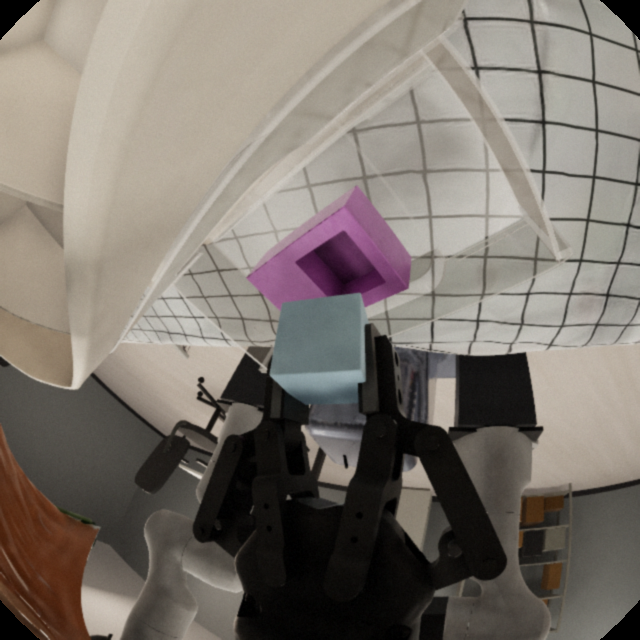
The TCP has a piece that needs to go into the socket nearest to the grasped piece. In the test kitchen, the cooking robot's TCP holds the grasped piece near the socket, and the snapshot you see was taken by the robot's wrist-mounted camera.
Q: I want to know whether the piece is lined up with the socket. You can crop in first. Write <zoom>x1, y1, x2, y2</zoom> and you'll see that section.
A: <zoom>210, 180, 450, 420</zoom>
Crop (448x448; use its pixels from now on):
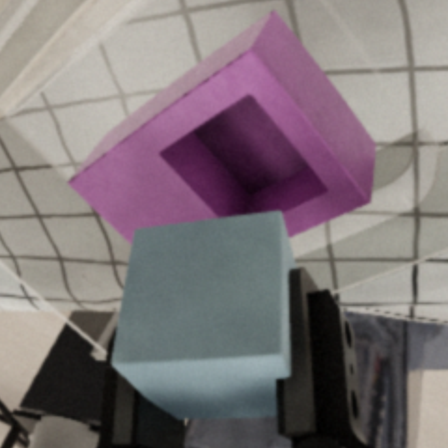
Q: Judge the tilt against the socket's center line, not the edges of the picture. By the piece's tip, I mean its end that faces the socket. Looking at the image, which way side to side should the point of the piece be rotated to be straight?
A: Right
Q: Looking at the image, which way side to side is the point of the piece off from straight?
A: Left
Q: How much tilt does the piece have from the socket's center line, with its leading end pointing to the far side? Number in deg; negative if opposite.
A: -6
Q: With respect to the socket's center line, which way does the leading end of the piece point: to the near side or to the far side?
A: Near side
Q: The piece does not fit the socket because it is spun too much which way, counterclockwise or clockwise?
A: clockwise
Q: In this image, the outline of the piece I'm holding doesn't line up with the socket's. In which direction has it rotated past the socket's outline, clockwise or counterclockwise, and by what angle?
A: Clockwise, 28°.
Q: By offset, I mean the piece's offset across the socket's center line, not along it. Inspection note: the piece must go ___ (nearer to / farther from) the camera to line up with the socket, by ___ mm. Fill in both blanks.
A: Nearer to, 3 mm
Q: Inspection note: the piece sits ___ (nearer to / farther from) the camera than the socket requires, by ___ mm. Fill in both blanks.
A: Farther from, 3 mm
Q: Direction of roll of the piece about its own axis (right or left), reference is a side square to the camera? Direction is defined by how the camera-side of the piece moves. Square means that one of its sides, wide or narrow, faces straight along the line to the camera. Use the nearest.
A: Left
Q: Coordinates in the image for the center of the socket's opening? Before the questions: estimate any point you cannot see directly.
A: (241, 171)
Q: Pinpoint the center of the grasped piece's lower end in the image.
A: (224, 262)
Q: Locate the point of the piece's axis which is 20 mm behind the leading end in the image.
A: (219, 333)
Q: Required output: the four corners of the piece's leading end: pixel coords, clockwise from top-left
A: (133, 228), (281, 208), (303, 291), (180, 302)
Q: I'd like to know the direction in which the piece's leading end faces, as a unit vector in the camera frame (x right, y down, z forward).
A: [0.07, -0.82, 0.57]
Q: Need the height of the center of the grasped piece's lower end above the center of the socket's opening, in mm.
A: 33
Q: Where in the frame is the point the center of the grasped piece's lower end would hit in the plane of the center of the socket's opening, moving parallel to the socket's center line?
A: (254, 184)
